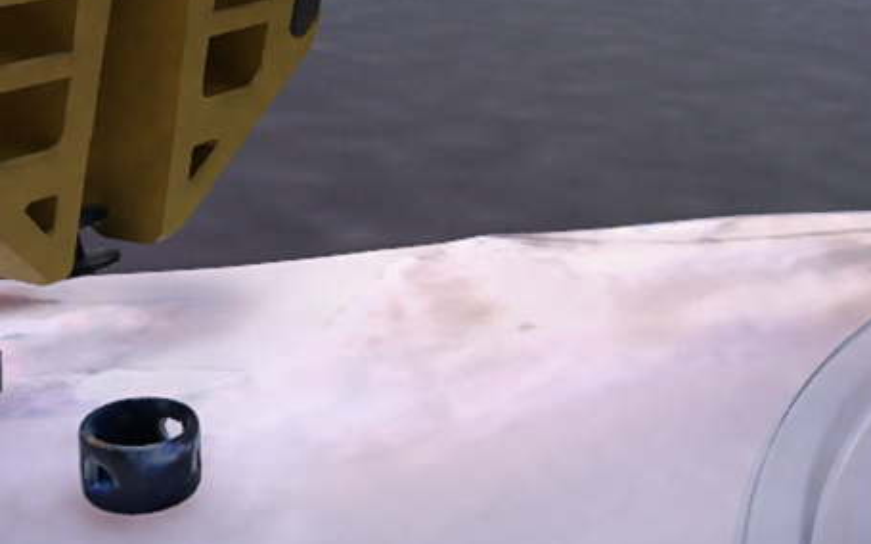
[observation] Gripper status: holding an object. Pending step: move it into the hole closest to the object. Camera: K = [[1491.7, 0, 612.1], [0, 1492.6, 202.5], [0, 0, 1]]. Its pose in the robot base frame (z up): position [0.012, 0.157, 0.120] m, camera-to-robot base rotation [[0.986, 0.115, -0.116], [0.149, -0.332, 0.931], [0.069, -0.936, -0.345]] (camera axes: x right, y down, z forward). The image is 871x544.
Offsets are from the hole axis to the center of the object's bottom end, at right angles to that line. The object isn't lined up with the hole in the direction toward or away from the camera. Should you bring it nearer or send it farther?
Nearer
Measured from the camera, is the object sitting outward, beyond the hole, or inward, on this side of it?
Outward
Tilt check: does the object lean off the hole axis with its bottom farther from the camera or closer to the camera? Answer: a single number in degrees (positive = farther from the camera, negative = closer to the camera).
-12
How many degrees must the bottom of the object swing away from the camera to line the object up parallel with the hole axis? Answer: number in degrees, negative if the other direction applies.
12
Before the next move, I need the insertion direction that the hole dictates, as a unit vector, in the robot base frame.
[0.00, 0.00, -1.00]
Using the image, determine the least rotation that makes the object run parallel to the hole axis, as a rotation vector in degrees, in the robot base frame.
[5, 14, 0]
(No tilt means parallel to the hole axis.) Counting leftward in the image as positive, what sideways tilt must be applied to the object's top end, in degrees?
-10°
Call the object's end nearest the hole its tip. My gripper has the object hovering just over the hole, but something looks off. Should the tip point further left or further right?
Further left.
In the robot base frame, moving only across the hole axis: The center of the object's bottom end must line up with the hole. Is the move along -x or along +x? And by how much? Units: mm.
+x, 9 mm
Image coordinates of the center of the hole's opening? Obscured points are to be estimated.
(139, 422)
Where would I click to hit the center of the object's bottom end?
(71, 269)
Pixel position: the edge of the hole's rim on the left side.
(88, 426)
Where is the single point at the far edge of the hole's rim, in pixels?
(137, 400)
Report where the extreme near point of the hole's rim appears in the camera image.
(141, 445)
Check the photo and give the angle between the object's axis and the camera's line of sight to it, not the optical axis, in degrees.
79°
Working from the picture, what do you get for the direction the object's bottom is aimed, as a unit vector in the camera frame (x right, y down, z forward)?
[0.16, 0.96, 0.22]
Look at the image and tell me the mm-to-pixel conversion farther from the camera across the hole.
3.4
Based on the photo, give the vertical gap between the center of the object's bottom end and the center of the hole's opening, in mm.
22 mm
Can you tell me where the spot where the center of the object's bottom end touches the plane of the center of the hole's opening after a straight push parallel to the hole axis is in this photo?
(80, 412)
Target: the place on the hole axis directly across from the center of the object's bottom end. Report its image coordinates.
(132, 278)
